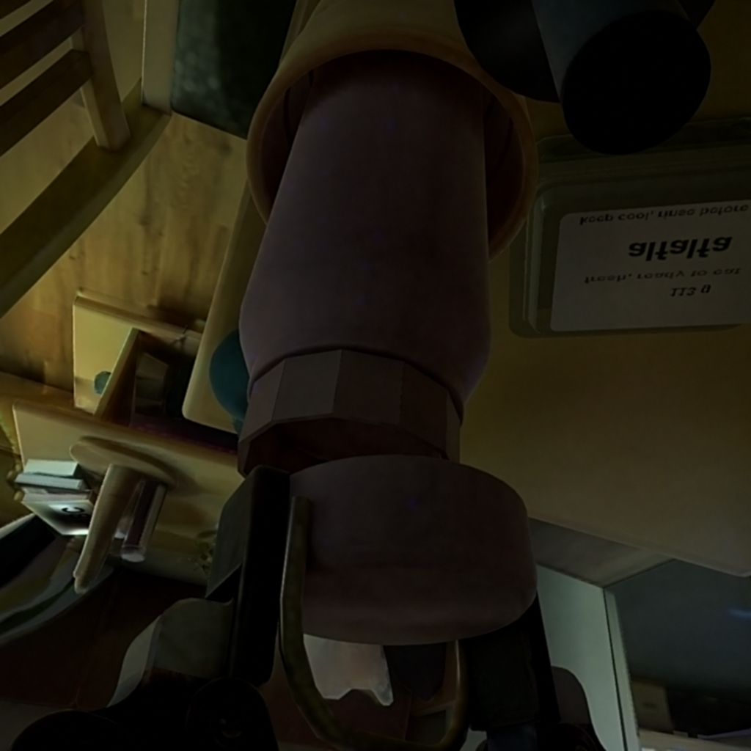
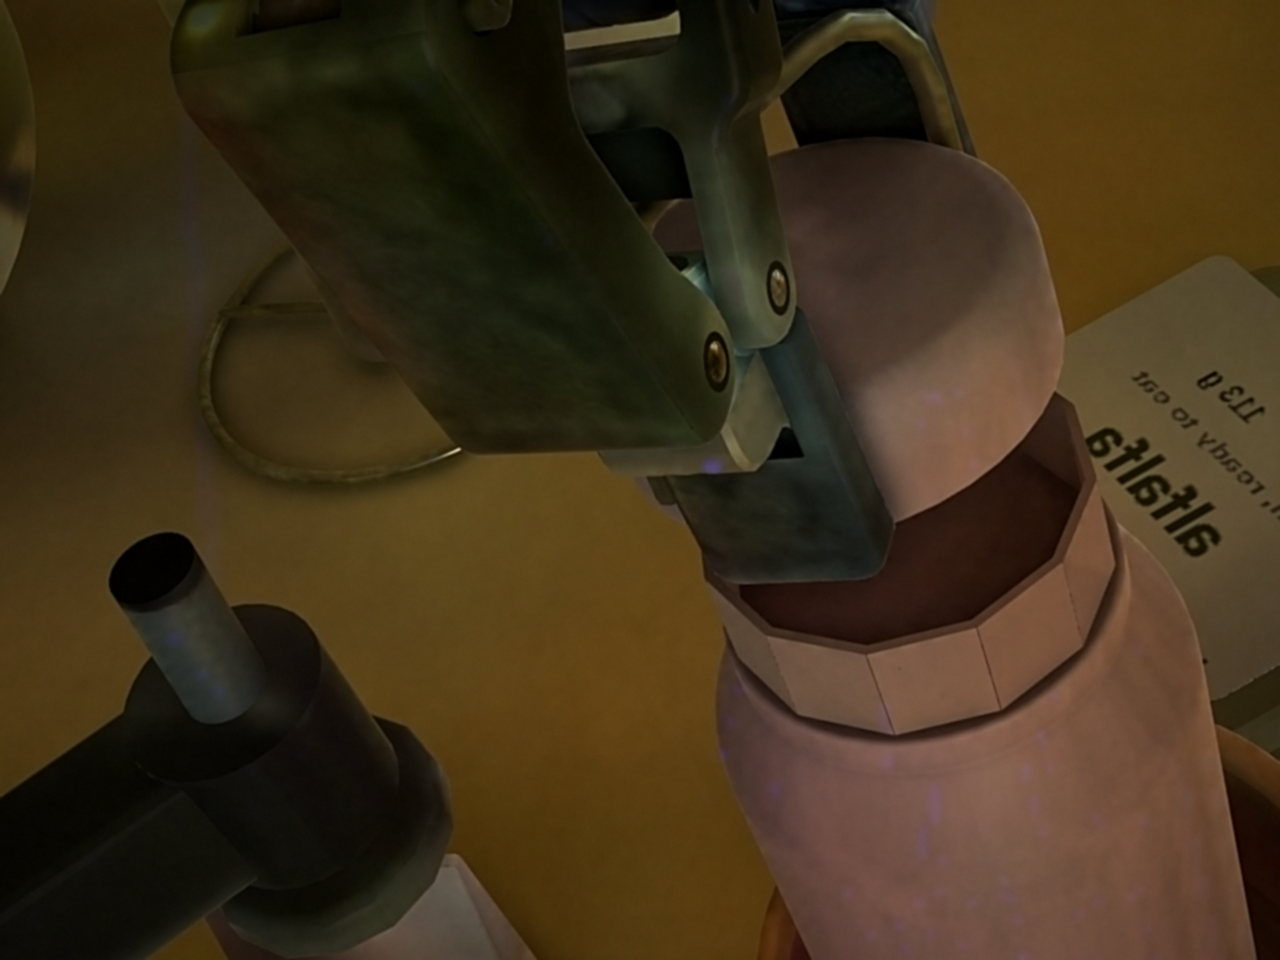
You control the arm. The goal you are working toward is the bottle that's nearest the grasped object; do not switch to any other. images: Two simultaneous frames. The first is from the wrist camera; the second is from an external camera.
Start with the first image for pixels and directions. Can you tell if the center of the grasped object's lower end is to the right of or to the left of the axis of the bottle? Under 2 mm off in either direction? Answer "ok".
right

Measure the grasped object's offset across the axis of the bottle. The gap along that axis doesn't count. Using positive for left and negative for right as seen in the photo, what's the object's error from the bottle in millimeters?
-11.5 mm

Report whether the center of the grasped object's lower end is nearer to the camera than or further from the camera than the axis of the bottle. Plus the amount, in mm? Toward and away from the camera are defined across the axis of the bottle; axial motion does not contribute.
nearer, 1.3 mm

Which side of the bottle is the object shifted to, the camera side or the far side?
The camera side, 1.3 mm.

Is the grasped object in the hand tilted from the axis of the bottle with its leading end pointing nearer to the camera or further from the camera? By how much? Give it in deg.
further, 1°
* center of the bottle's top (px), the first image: (346, 476)
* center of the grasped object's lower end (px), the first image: (391, 521)
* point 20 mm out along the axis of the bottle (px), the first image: (334, 558)
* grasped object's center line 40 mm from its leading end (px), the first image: (392, 726)
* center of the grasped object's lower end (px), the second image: (838, 382)
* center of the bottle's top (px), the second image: (889, 491)
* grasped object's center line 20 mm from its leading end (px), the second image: (796, 264)
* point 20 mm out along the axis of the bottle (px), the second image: (855, 384)
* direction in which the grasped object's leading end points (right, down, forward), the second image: [0.32, 0.71, 0.63]
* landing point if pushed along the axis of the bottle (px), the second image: (856, 437)
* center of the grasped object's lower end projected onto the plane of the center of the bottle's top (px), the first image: (394, 479)
